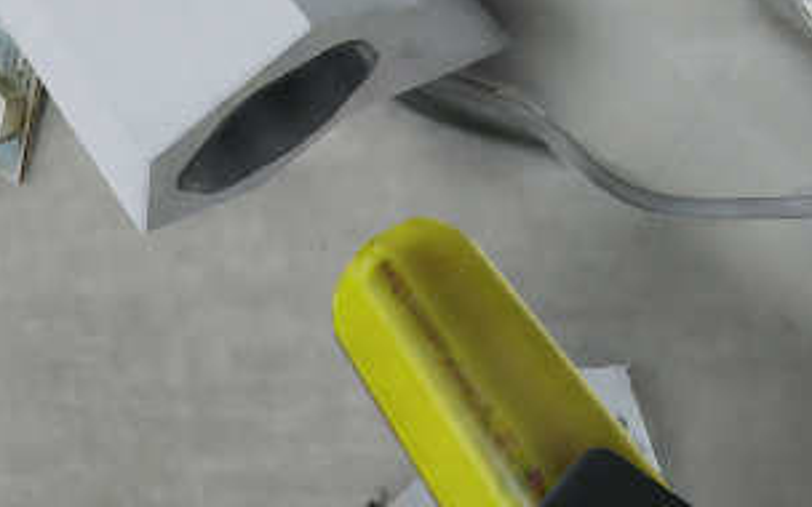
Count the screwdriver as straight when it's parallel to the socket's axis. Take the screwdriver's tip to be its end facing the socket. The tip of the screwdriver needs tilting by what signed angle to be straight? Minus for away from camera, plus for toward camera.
+14°

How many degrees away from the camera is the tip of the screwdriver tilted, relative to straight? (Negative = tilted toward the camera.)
14°
